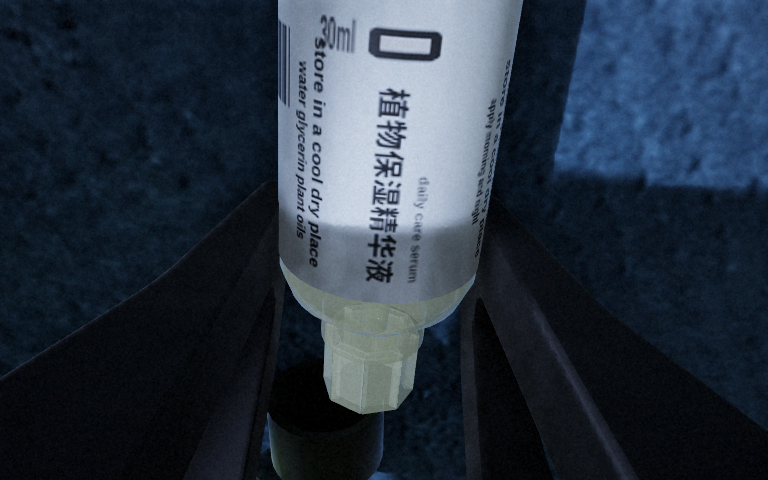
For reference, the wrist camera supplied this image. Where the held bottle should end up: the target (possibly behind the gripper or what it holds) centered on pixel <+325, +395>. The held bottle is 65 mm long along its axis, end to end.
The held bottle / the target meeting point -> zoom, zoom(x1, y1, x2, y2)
zoom(140, 30, 590, 480)
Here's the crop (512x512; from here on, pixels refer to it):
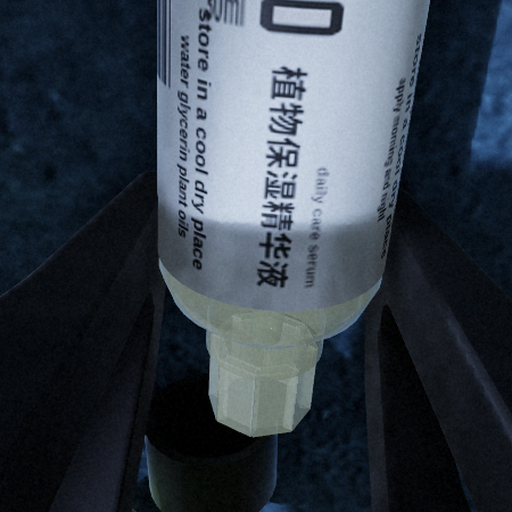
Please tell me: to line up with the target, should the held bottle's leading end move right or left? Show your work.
Leading end at (259, 401), target at (210, 415)
Gap along the axis ≈ 1.5 mm
Pushed straight in, it lands at (259, 409)
Its miss has a component of 48.6 px right
Scale that way ≈ 7.34 px/mm
Offset = 48.6 / 7.34 = 6.6 mm
Final answer: left
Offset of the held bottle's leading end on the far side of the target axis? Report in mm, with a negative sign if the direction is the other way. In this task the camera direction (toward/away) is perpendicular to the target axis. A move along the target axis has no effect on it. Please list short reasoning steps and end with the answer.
Leading end at (259, 401), target at (210, 415)
Gap along the axis ≈ 1.5 mm
Pushed straight in, it lands at (259, 409)
Its miss has a component of 4.5 px to the far side
Scale that way ≈ 5.06 px/mm
Offset = 4.5 / 5.06 = 0.9 mm
Final answer: 0.9
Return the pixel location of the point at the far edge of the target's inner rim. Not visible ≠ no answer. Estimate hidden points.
(211, 378)
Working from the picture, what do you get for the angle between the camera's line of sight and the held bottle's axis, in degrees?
49 degrees
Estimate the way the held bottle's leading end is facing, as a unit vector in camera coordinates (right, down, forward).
[-0.07, 0.87, 0.48]
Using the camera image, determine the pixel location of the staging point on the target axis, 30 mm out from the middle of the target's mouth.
(202, 220)
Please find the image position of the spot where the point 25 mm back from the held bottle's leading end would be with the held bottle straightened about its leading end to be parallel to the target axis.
(259, 241)
